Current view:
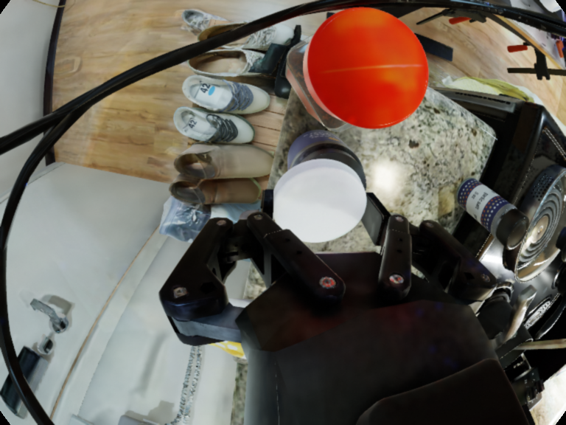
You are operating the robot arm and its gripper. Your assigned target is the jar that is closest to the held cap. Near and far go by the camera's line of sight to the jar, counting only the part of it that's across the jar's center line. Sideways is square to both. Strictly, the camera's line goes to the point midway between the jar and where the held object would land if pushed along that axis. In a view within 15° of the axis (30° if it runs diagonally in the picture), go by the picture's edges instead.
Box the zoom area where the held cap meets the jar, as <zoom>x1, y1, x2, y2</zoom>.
<zoom>260, 90, 450, 280</zoom>
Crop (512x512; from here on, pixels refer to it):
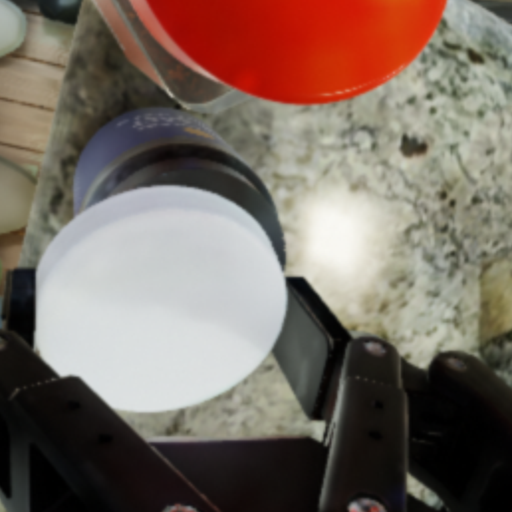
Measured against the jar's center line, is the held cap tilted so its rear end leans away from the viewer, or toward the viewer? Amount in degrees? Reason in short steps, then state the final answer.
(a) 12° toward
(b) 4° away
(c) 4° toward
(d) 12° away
If it were straight, the held cap would be seen about 27° from end-on
It's seen about 39° from end-on
Its rear end leans 39 - 27 = 12° away from the viewer, so its leading end points toward the viewer
So: d
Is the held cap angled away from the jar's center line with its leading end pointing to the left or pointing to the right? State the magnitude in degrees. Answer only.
5° right
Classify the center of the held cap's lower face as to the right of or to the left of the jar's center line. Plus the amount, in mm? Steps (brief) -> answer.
Leading end at (157, 296), jar at (190, 268)
Gap along the axis ≈ 14.4 mm
Pushed straight on, it lands at (150, 274)
Its miss has a component of 39.8 px to the left
Scale that way ≈ 3.52 px/mm
Offset = 39.8 / 3.52 = 11.3 mm
So: 11.3 mm left
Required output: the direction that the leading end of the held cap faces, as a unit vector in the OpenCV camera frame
[-0.01, -0.66, 0.75]
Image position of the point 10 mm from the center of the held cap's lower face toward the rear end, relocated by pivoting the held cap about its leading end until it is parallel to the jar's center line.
(162, 314)
